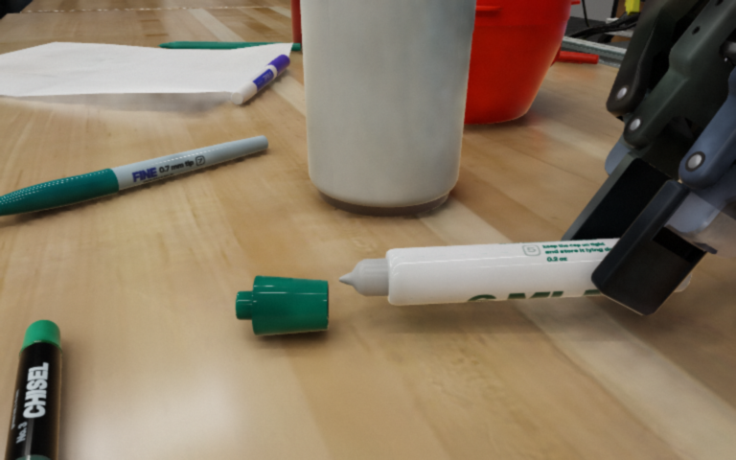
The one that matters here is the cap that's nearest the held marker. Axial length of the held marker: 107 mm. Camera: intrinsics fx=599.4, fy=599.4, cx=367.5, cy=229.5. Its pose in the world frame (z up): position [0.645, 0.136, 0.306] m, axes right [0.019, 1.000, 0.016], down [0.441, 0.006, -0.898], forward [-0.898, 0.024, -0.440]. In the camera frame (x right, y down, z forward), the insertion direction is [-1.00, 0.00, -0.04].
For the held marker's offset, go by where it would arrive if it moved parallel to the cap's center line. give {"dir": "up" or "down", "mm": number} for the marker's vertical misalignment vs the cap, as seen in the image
{"dir": "up", "mm": 7.8}
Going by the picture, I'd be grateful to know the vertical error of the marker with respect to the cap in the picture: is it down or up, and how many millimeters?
Up, 7.8 mm
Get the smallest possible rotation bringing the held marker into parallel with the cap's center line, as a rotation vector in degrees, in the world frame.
[-3, 0, -1]
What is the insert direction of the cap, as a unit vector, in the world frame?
[0.02, -1.00, 0.00]
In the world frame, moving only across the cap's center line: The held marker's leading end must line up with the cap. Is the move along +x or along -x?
+x
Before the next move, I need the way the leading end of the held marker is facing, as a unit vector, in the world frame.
[0.03, -1.00, -0.04]
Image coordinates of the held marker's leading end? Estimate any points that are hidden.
(339, 279)
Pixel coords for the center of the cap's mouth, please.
(327, 305)
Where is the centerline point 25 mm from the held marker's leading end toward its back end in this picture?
(419, 275)
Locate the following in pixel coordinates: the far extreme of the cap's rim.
(328, 304)
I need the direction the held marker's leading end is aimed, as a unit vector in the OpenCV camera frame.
[-1.00, 0.05, -0.03]
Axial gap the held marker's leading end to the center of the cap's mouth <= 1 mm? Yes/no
no
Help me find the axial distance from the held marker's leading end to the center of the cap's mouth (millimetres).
3.4
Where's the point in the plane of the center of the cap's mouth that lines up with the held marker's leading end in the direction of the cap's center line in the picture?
(328, 279)
